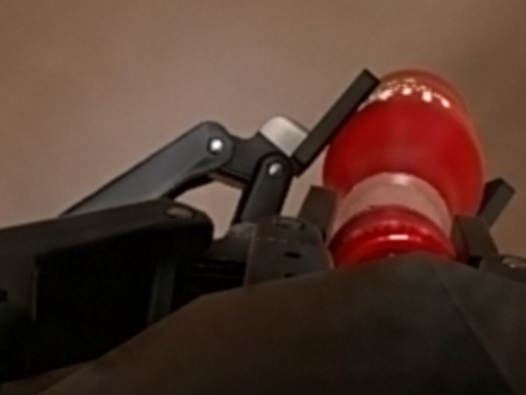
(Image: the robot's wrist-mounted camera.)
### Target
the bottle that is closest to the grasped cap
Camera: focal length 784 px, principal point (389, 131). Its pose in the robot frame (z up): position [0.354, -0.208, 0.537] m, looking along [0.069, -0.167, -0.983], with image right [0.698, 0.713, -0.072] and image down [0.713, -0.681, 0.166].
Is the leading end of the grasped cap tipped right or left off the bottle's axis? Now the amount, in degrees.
left, 5°
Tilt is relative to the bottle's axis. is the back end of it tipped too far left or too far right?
right
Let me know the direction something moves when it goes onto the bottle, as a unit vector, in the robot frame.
[0.00, 0.00, -1.00]
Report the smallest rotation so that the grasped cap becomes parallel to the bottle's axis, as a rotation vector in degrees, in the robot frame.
[5, -2, 0]
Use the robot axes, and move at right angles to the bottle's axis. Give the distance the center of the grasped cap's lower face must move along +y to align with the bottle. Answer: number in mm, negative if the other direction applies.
-0.4
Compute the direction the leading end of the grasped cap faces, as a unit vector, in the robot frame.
[-0.04, -0.08, -1.00]
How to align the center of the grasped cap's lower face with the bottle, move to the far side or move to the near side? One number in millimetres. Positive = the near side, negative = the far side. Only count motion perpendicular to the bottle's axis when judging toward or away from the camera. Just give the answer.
0.1
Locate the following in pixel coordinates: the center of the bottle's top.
(389, 253)
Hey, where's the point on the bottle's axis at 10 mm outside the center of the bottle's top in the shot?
(385, 268)
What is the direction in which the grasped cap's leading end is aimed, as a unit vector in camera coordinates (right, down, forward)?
[-0.02, -0.14, 0.99]
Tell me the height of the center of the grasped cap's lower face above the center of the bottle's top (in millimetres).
8.8 mm
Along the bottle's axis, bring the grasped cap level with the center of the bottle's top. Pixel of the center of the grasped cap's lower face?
(392, 255)
